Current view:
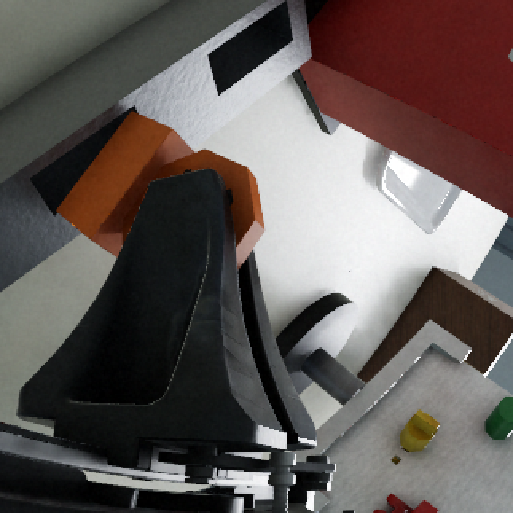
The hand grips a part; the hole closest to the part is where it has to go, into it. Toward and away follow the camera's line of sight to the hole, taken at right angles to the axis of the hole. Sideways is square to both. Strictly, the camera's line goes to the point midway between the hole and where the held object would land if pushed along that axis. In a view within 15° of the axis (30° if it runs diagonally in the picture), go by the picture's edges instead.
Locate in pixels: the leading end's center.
(110, 174)

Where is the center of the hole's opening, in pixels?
(93, 161)

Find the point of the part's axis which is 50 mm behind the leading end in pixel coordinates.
(217, 238)

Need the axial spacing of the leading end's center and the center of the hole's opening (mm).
4.6 mm

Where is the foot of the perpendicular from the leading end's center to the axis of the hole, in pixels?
(100, 168)

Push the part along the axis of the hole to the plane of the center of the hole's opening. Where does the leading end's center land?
(102, 167)

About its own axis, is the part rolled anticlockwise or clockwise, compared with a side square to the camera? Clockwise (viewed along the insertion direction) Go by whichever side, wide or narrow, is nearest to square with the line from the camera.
Clockwise

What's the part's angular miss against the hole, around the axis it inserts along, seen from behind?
16 degrees counterclockwise

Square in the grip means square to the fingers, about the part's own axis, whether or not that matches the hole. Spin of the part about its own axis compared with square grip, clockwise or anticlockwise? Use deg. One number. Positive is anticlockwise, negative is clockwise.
1

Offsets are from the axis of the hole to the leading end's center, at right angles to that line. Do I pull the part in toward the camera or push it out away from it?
Pull it in toward the camera, 4.9 mm.

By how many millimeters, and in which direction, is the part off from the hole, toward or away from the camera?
4.9 mm away from the camera

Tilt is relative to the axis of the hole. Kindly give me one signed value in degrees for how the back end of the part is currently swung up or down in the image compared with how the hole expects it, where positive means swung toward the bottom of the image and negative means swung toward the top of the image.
-7°

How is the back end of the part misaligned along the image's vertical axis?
Tilted up
